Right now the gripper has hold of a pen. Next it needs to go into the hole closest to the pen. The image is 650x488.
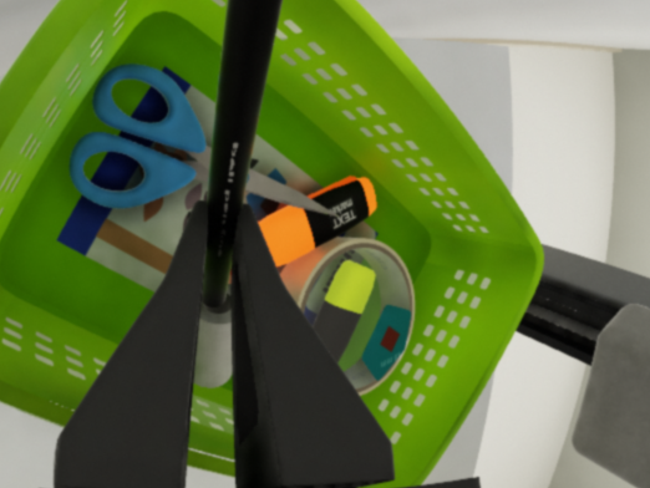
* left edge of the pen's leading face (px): (199, 295)
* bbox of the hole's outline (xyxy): [202, 290, 233, 313]
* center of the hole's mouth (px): (217, 301)
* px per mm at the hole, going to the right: 2.8
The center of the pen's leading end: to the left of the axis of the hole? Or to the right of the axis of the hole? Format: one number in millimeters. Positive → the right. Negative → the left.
-2.0
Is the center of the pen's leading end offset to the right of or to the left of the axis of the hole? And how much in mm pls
2.0 mm left
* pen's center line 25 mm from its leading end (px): (217, 260)
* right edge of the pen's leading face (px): (225, 298)
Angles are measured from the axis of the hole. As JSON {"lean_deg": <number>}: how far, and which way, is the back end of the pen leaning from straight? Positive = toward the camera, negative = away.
{"lean_deg": 15}
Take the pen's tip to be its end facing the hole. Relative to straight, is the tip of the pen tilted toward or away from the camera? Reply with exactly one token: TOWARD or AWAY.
AWAY
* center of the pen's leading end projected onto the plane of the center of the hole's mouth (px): (212, 299)
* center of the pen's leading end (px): (212, 296)
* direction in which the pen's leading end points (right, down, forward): [-0.15, 0.51, 0.85]
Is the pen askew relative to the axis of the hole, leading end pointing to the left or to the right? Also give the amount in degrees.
0°
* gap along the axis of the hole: 1.3 mm
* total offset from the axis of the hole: 2.2 mm
